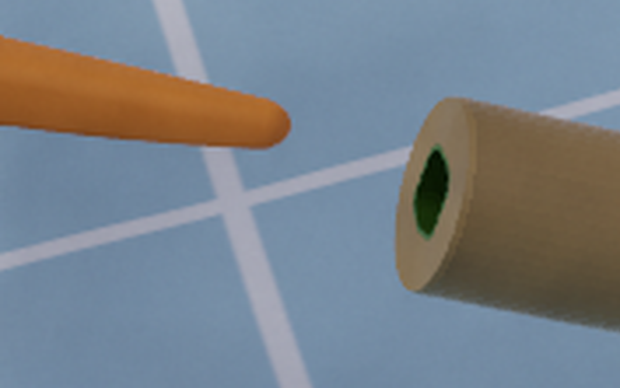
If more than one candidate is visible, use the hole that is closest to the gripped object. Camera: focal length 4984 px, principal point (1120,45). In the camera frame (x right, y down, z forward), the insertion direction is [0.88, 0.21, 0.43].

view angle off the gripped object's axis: 84.9°
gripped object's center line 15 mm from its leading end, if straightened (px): (107,91)
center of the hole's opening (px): (431,193)
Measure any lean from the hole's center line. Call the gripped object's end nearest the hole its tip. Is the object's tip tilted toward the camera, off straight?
Yes.
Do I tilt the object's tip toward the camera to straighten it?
No.
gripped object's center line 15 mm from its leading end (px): (99,95)
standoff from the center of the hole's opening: 12.4 mm
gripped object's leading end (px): (290,129)
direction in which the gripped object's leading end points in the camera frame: [0.95, 0.18, 0.25]
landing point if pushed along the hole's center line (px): (438,160)
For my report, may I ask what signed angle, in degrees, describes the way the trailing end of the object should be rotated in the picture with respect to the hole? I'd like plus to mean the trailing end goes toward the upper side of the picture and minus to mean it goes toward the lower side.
+1.7°
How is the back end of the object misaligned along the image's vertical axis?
Tilted down
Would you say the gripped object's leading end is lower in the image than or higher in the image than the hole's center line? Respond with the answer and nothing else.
higher
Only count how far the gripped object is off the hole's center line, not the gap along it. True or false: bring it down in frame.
True
